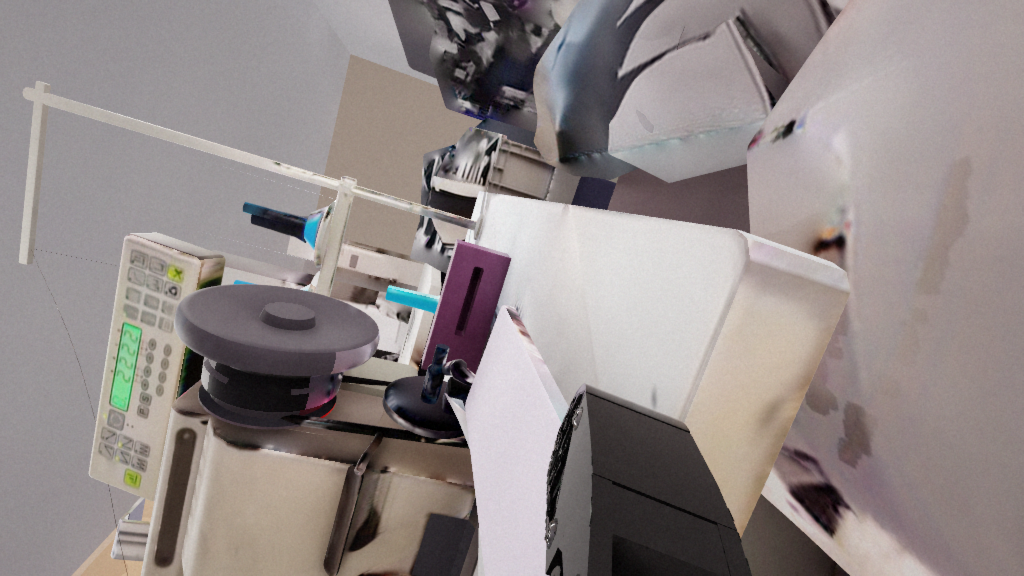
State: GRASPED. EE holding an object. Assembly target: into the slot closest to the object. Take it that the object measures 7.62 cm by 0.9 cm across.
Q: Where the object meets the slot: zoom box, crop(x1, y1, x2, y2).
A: crop(310, 106, 780, 576)
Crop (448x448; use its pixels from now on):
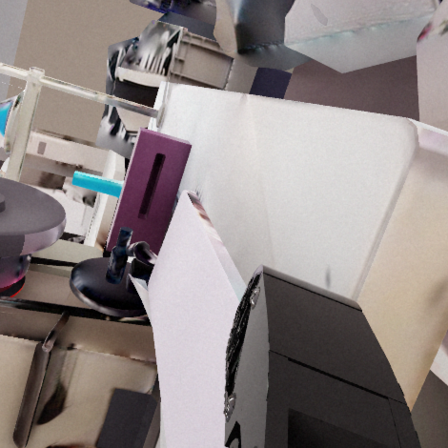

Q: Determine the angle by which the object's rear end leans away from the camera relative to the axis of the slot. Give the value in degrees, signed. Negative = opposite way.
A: 2

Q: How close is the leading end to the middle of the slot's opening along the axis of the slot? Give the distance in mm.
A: Hard to tell from this far: probably 169 to 216 mm. A closer look would settle it.
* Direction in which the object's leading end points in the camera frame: [-0.17, -0.27, 0.95]
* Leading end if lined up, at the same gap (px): (168, 255)
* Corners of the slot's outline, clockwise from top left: (156, 152), (166, 155), (146, 220), (137, 218)
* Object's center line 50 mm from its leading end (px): (180, 275)
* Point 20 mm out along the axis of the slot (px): (152, 191)
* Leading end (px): (170, 238)
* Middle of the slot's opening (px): (151, 187)
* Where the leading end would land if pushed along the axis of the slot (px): (152, 176)
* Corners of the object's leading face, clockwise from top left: (182, 189), (194, 193), (159, 284), (147, 282)

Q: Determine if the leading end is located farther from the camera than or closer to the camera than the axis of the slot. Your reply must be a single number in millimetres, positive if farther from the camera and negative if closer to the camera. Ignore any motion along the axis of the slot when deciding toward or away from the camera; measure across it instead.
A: -11.4

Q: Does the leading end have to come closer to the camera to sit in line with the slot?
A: No
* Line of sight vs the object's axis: 26°
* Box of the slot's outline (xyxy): [137, 152, 166, 220]

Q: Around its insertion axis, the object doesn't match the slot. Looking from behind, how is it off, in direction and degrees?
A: Clockwise by 2°

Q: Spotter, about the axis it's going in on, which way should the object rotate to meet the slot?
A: Counterclockwise
